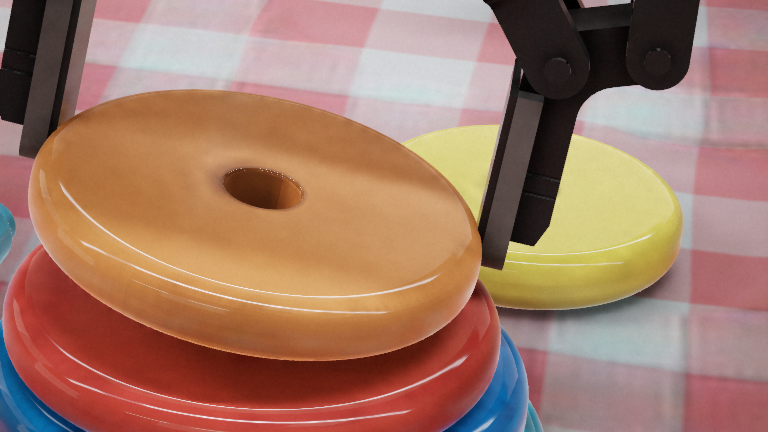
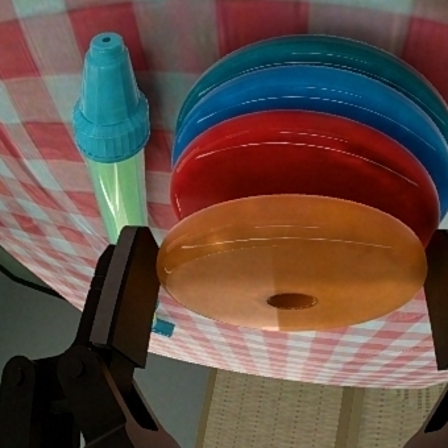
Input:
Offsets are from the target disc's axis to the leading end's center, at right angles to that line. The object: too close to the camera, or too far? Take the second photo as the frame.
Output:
Too far
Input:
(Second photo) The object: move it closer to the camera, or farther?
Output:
Closer
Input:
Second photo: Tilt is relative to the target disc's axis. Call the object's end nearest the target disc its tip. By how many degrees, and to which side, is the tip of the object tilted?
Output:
8° to the left
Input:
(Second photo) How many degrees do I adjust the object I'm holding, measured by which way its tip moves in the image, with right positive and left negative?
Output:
8°
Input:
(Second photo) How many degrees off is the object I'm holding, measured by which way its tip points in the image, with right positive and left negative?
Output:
-8°
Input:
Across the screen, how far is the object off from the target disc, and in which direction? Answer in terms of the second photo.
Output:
1.1 mm to the left
